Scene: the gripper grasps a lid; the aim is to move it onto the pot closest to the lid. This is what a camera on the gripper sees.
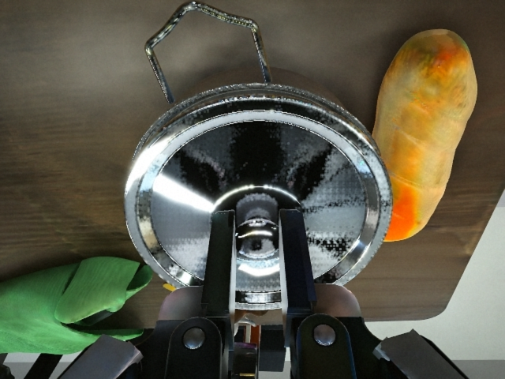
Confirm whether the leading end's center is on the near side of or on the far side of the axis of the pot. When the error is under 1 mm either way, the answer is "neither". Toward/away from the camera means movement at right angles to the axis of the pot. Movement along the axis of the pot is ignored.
neither

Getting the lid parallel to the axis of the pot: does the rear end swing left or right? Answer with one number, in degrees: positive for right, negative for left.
-1

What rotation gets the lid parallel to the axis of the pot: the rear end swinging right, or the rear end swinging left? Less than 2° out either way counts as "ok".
ok

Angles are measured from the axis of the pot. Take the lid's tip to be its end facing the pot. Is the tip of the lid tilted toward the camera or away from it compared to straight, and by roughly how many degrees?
Away from the camera, 8°

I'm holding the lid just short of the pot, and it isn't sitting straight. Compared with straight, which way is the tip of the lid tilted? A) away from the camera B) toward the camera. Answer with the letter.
A
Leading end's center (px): (257, 219)
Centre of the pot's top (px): (256, 200)
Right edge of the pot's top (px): (382, 203)
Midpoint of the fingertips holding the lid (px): (258, 228)
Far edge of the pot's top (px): (255, 273)
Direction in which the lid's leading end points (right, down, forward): [0.00, -0.55, 0.83]
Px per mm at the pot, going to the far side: 1.8
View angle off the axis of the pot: 44°
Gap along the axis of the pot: 10.3 mm
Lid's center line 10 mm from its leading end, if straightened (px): (257, 240)
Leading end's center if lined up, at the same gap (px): (256, 219)
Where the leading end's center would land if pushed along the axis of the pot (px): (258, 201)
